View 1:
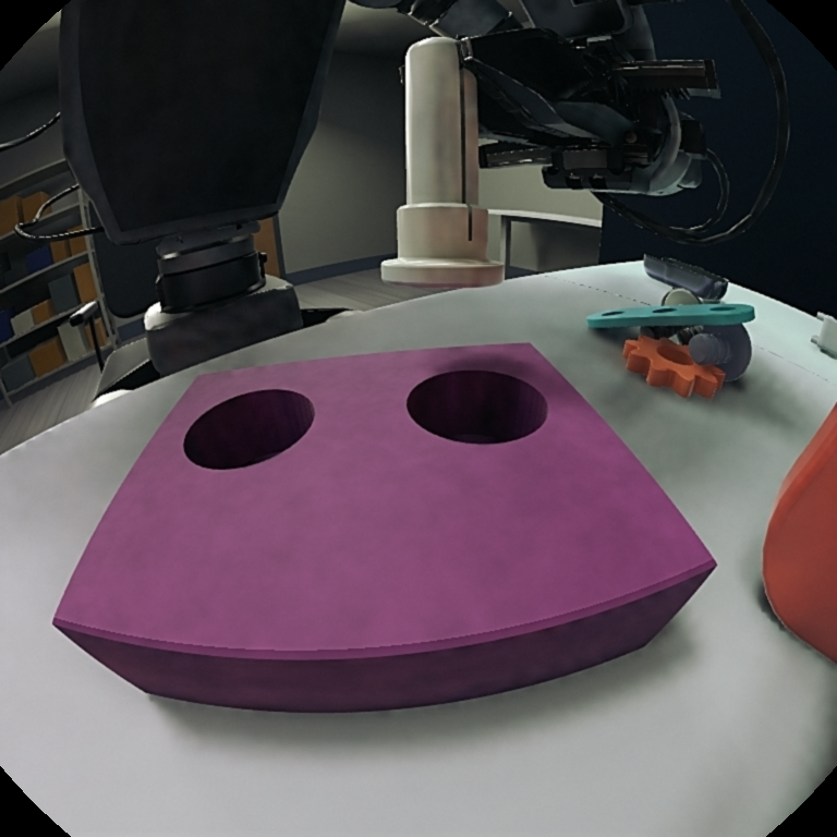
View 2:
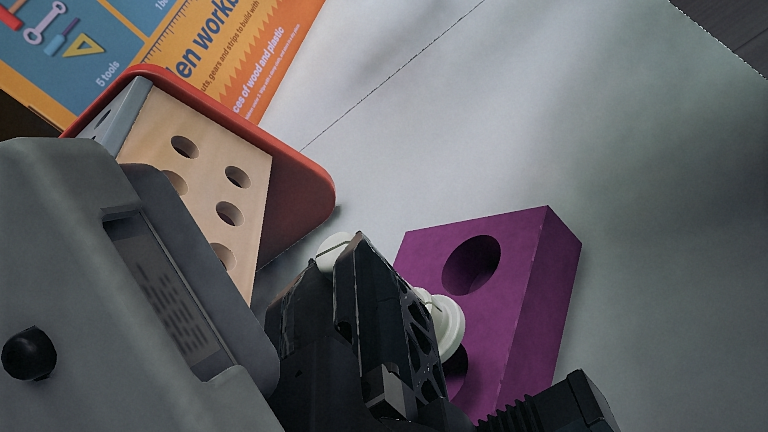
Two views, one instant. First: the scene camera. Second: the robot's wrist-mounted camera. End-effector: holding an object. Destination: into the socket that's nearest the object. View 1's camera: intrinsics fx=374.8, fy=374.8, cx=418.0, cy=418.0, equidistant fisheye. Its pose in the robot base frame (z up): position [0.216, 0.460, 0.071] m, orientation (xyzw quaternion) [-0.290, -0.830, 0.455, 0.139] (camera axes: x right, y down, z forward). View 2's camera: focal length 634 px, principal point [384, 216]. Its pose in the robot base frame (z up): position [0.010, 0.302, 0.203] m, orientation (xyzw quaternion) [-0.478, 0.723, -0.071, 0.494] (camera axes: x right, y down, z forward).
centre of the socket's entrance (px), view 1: [477, 401]
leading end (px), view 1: [442, 284]
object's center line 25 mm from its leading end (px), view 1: [442, 176]
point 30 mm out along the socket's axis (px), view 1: [482, 261]
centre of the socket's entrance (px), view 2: [435, 373]
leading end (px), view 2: [434, 335]
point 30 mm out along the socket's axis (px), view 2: [386, 337]
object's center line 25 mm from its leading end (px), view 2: [394, 301]
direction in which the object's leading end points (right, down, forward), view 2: [0.59, 0.56, 0.58]
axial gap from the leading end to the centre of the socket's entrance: 22.3 mm
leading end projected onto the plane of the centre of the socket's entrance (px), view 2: [470, 363]
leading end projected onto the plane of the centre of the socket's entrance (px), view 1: [443, 371]

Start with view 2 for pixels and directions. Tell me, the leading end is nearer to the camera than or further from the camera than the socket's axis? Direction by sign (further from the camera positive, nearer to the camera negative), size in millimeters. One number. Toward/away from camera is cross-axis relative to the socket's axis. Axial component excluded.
-12.0

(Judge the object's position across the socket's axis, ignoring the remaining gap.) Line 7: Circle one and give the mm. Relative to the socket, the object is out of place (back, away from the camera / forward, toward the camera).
Forward, toward the camera, 12.0 mm

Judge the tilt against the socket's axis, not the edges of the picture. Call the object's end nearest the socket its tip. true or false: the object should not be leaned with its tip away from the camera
true

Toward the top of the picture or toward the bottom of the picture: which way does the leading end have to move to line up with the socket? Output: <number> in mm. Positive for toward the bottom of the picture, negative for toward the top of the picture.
11.1

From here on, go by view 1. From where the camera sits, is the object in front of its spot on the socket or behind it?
behind

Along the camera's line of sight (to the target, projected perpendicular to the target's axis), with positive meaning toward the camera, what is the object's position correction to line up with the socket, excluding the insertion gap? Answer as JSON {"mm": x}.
{"mm": 14.2}
